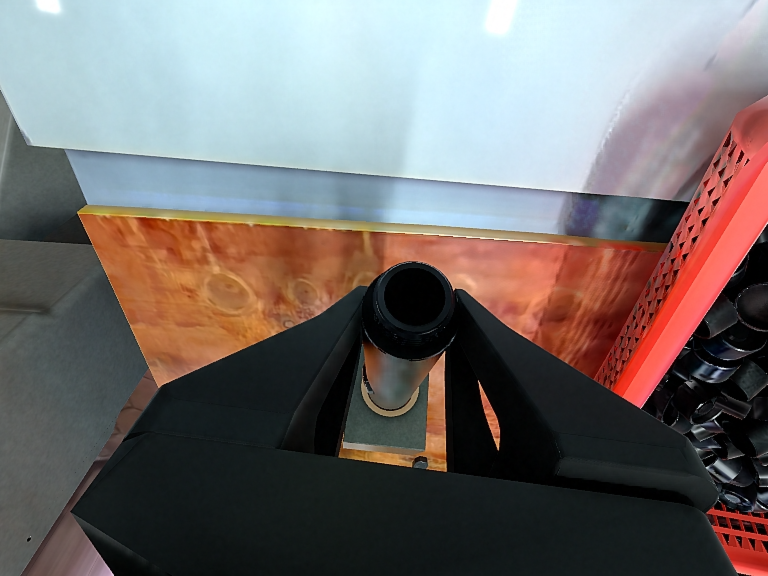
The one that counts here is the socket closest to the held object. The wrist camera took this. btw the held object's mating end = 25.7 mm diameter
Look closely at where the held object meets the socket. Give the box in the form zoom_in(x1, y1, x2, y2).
zoom_in(330, 310, 440, 420)
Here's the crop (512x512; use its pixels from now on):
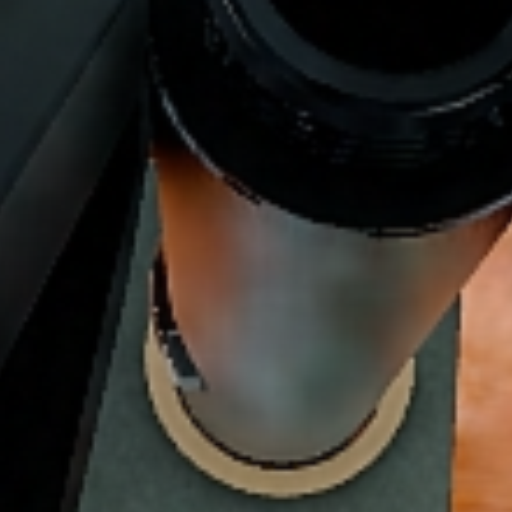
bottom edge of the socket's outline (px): (281, 470)
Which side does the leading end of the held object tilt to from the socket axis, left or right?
right
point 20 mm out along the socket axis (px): (297, 321)
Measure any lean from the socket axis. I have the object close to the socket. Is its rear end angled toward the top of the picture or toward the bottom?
Bottom
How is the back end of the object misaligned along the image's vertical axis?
Tilted down
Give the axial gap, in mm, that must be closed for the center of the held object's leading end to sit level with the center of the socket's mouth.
Unclear when looking along the axis: roughly 0 to 23 mm. A look from the side would help.
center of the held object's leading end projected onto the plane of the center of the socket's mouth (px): (279, 356)
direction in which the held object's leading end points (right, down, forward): [-0.02, 0.36, 0.93]
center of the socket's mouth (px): (280, 356)
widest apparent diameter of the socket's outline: 224 px
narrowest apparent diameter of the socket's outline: 216 px
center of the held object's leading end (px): (280, 354)
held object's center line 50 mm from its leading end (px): (299, 284)
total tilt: 5°
